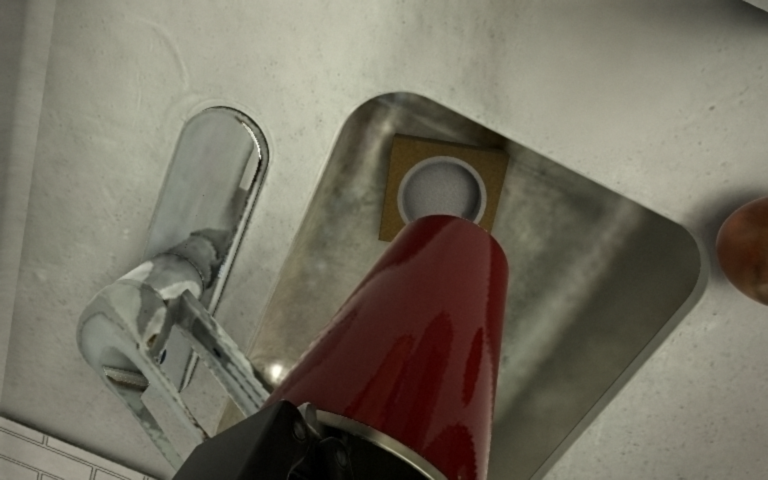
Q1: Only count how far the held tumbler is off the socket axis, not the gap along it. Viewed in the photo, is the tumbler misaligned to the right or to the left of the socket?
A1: Right
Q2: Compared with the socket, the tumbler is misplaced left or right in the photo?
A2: Right
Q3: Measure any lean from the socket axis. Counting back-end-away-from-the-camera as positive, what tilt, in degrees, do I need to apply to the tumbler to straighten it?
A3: -11 degrees
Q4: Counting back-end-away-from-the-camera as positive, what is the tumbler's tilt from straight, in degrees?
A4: 11 degrees
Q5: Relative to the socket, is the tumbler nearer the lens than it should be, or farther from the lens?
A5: Nearer
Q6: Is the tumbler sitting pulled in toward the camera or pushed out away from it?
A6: Pulled in toward the camera, 9.6 mm.
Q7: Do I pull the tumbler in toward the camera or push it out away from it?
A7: Push it out away from the camera, 9.6 mm.
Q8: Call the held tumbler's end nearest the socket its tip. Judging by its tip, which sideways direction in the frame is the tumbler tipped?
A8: Right
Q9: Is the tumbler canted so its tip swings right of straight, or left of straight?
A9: Right
